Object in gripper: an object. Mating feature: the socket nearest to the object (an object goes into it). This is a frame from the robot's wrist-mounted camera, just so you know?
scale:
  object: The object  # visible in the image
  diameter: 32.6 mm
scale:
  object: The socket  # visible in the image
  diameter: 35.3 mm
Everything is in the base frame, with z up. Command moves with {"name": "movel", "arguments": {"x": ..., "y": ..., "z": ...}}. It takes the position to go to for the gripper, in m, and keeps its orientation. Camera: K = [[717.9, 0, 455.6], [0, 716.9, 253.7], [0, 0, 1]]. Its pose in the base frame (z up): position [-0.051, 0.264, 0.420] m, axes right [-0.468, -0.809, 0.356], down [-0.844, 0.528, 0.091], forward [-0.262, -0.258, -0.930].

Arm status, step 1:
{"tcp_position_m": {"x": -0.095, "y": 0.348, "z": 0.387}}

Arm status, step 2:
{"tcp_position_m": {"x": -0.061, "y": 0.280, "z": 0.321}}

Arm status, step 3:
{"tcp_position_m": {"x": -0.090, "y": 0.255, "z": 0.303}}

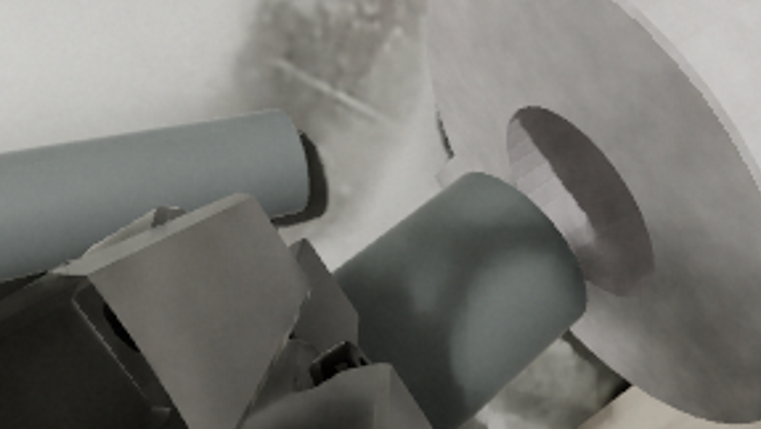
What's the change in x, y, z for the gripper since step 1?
{"x": 0.005, "y": -0.093, "z": -0.084}
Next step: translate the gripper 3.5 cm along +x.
{"name": "movel", "arguments": {"x": -0.055, "y": 0.255, "z": 0.303}}
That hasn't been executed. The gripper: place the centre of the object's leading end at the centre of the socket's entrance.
{"name": "movel", "arguments": {"x": -0.085, "y": 0.248, "z": 0.316}}
